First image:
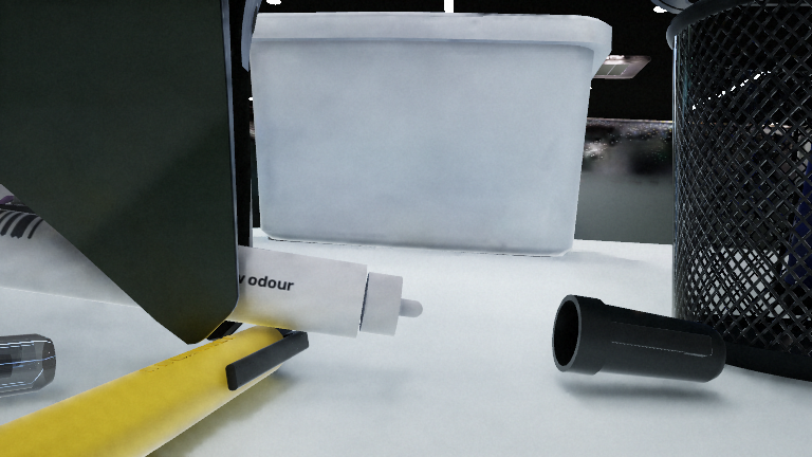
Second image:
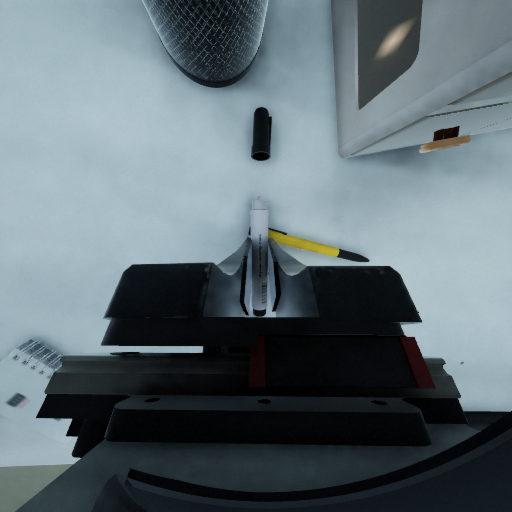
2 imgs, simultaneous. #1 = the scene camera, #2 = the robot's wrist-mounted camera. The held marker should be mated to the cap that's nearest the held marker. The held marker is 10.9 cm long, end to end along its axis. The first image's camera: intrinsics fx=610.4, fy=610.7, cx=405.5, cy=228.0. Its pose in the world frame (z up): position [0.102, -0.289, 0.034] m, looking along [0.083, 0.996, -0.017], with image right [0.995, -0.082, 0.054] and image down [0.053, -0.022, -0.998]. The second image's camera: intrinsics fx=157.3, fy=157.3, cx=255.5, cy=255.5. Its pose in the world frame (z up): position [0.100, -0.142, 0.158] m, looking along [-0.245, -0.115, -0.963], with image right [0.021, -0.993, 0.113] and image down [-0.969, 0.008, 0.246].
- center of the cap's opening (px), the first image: (565, 332)
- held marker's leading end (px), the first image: (422, 310)
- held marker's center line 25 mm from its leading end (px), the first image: (304, 292)
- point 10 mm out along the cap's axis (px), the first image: (520, 325)
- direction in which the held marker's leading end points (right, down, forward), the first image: [0.98, 0.16, 0.10]
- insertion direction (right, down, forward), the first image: [0.98, 0.16, 0.08]
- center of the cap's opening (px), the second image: (260, 156)
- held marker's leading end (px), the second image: (259, 195)
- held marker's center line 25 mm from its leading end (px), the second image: (259, 224)
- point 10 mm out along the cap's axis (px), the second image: (260, 169)
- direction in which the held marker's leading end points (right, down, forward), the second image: [0.00, -0.99, -0.14]
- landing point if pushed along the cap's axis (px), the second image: (260, 156)
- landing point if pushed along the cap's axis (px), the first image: (565, 331)
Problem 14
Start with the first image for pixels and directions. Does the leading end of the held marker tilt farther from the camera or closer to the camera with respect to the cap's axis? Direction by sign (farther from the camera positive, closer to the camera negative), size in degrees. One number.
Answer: 1
